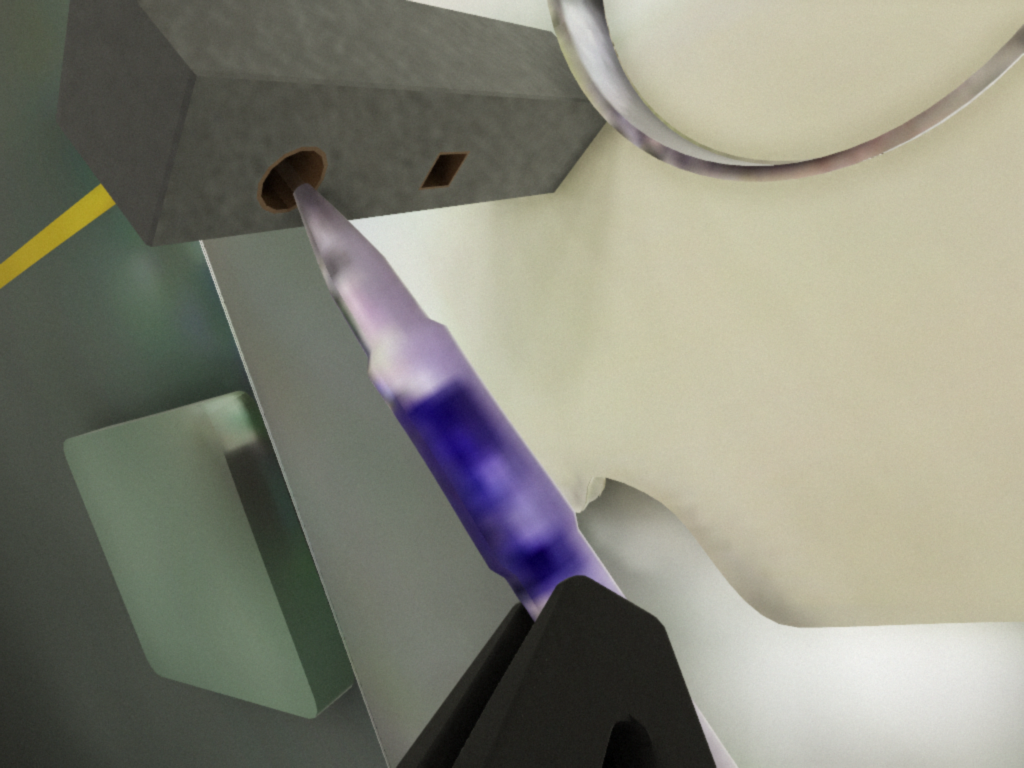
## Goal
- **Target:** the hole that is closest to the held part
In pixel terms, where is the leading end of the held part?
x=301, y=190

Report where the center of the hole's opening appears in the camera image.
x=294, y=181

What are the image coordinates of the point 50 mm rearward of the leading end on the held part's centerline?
x=513, y=505

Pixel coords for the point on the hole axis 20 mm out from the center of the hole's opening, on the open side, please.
x=383, y=290

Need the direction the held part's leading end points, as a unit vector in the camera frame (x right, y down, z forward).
[-0.56, -0.82, 0.11]

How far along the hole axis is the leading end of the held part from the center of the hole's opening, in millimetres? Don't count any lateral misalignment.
1.8 mm

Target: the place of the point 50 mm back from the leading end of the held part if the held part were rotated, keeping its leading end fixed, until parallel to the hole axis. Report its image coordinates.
x=540, y=485

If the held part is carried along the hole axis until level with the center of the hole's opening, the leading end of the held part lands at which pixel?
x=293, y=180

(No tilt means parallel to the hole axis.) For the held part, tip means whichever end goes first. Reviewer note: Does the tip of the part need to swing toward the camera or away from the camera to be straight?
The tip needs to swing 5° away from the camera.

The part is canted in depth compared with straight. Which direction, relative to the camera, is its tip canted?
Toward the camera

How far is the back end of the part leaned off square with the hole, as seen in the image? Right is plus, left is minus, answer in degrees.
-5°

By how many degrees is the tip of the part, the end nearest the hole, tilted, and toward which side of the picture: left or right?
5° to the right
